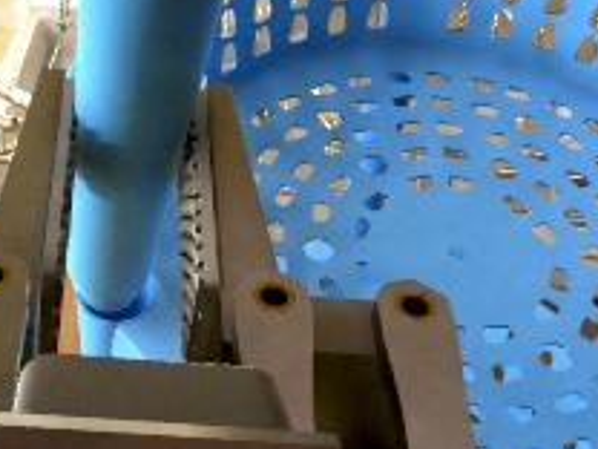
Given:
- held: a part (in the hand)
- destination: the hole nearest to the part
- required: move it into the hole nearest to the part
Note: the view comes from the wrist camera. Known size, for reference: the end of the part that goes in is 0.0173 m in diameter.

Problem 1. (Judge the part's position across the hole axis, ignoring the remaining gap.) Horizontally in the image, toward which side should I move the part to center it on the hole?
The right.
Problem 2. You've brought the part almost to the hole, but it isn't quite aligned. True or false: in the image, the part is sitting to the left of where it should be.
True
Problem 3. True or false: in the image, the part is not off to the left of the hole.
False
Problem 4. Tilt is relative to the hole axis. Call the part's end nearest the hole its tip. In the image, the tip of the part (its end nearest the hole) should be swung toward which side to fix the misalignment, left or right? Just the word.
right
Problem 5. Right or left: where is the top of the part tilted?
right
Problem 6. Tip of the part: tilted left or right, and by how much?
Left by 3.0°
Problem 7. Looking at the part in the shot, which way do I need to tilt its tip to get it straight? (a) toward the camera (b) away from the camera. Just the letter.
a
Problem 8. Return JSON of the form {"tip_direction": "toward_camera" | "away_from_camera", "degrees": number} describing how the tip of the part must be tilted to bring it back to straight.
{"tip_direction": "toward_camera", "degrees": 21.3}
